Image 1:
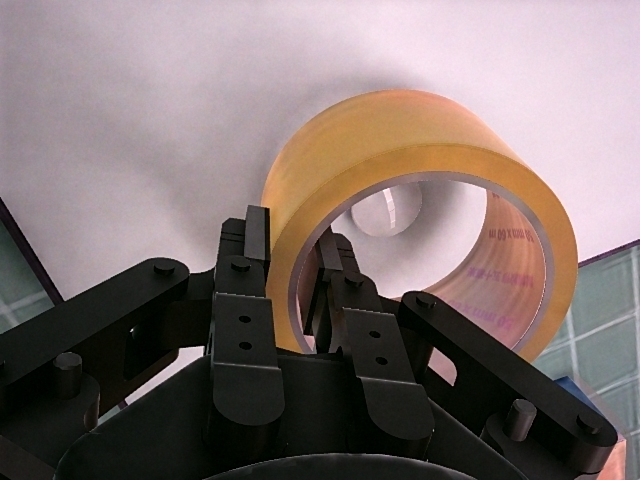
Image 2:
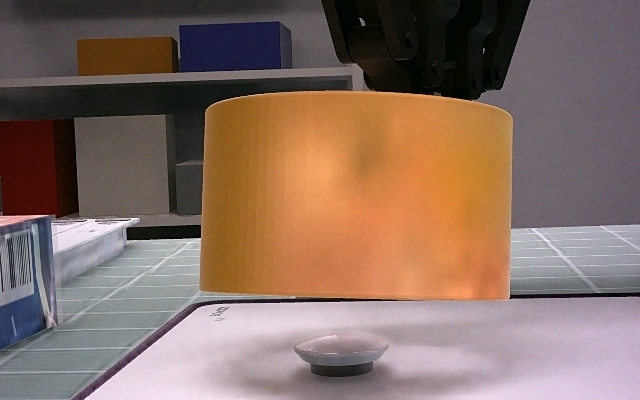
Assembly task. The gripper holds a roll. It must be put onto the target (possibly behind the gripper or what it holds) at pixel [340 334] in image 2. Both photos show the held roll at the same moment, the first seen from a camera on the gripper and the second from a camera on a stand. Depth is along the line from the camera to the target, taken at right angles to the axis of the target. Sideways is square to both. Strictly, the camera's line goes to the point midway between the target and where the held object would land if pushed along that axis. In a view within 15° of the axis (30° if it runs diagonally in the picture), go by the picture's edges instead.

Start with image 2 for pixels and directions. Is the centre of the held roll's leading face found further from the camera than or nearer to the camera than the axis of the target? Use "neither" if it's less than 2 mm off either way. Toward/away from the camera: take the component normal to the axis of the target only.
further
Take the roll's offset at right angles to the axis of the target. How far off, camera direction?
3.4 mm too far from the camera.
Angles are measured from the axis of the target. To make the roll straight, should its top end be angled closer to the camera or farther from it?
It should be angled closer to the camera.
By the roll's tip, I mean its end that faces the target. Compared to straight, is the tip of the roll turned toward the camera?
Yes
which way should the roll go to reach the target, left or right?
left
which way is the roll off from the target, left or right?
right
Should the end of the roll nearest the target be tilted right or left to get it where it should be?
right
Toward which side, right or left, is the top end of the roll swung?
right
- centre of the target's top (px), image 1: [389, 207]
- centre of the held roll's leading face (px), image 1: [388, 214]
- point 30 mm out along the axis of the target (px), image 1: [418, 243]
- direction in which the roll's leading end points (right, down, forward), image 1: [-0.09, -0.47, 0.88]
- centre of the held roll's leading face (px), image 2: [353, 296]
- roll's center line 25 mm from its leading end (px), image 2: [355, 215]
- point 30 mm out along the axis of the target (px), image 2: [337, 237]
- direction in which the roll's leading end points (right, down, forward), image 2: [-0.03, 1.00, -0.07]
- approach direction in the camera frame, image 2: [0.04, 1.00, 0.08]
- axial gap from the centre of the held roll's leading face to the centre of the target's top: 11.3 mm
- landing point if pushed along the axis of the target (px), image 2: [354, 332]
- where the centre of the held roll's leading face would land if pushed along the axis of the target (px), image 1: [378, 202]
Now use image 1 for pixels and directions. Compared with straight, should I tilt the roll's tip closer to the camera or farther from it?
Closer to the camera.
